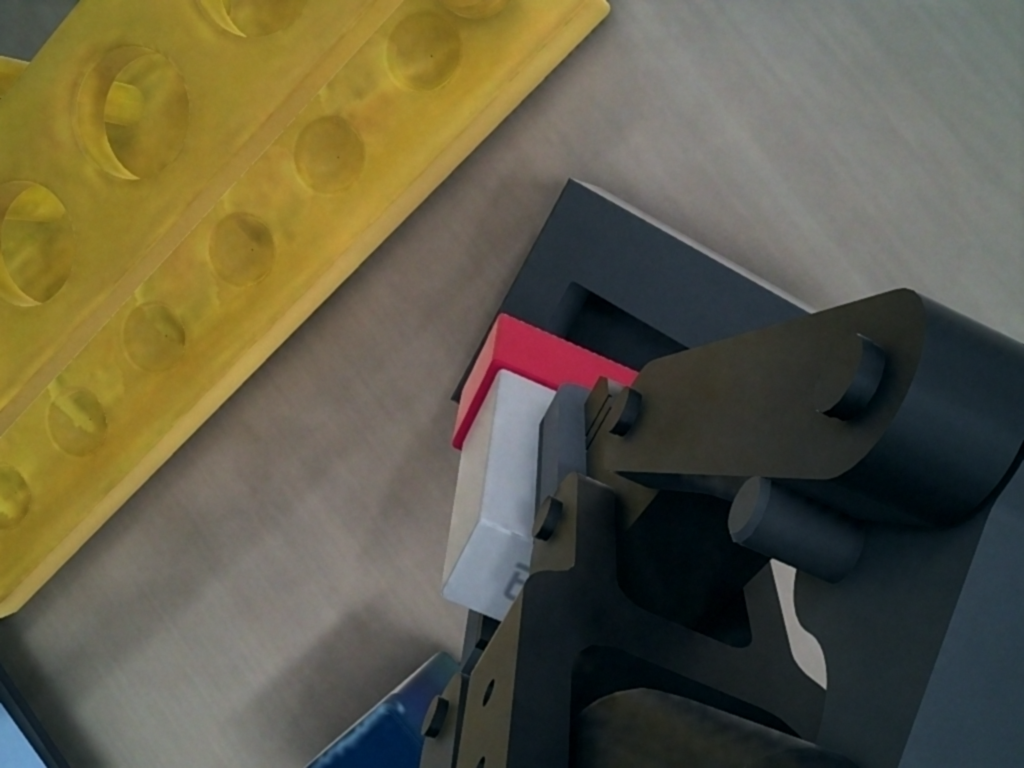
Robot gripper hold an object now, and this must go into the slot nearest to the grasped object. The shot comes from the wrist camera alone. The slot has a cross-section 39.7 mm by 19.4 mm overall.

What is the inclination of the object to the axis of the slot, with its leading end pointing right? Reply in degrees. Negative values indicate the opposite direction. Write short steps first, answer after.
Leading end at (576, 394)
10 mm back along its center line: (577, 418)
If it were straight, that would be at (563, 400)
The difference has a component of 13.1 px right
At about 5.73 px/mm, that's 13.1 / 5.73 = 2.3 mm
Its rear end leans asin(2.3 / 10) = 13° that way, so its leading end points left
Final answer: -13
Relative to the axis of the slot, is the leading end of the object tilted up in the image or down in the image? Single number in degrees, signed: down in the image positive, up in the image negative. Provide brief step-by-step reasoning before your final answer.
Leading end at (576, 394)
10 mm back along its center line: (577, 418)
If it were straight, that would be at (563, 400)
The difference has a component of 18.3 px down in the image
At about 5.83 px/mm, that's 18.3 / 5.83 = 3.1 mm
Its rear end leans asin(3.1 / 10) = 18° that way, so its leading end points up in the image
Final answer: -18
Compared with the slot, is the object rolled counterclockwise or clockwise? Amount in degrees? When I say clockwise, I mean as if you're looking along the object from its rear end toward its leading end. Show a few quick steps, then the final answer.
Across its leading end, its midline runs from (480, 352) to (670, 434)
Matched to the slot, that would run from (481, 349) to (668, 437)
So it's rolled about 2° counterclockwise
Final answer: 2 degrees counterclockwise
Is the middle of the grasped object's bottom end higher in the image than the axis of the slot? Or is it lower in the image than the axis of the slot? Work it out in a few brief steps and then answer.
Leading end at (576, 394), slot at (632, 371)
Gap along the axis ≈ 26.4 mm
Pushed straight in, it lands at (606, 379)
Its miss has a component of 9.0 px down in the image
Scale that way ≈ 4.97 px/mm
Offset = 9.0 / 4.97 = 1.8 mm
Final answer: lower
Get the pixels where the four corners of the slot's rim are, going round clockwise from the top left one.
(571, 279), (745, 380), (694, 464), (526, 362)
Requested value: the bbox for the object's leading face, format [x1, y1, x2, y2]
[460, 310, 693, 472]
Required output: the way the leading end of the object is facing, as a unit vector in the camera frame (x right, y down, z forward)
[0.04, -0.41, 0.91]
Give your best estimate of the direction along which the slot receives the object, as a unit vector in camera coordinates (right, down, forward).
[0.28, -0.10, 0.95]
